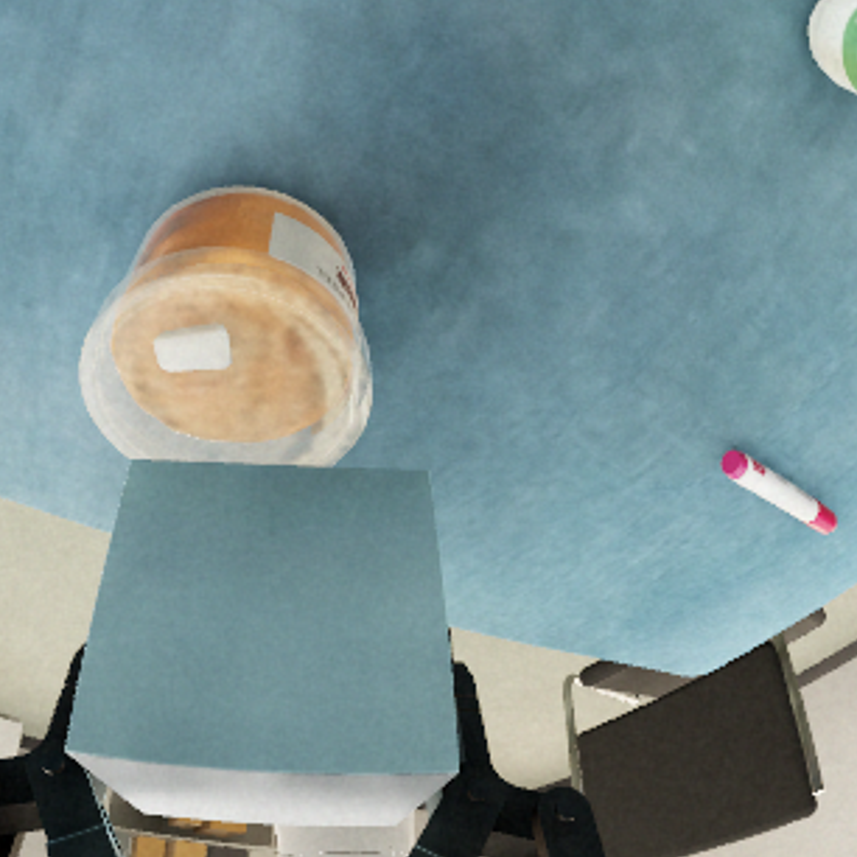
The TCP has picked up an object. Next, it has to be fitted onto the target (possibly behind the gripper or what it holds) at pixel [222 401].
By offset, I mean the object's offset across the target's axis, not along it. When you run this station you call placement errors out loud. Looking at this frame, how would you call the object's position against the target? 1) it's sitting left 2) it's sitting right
2

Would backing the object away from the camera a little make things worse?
Yes

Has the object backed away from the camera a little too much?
Yes

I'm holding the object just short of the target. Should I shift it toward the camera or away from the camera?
I should shift it toward the camera.
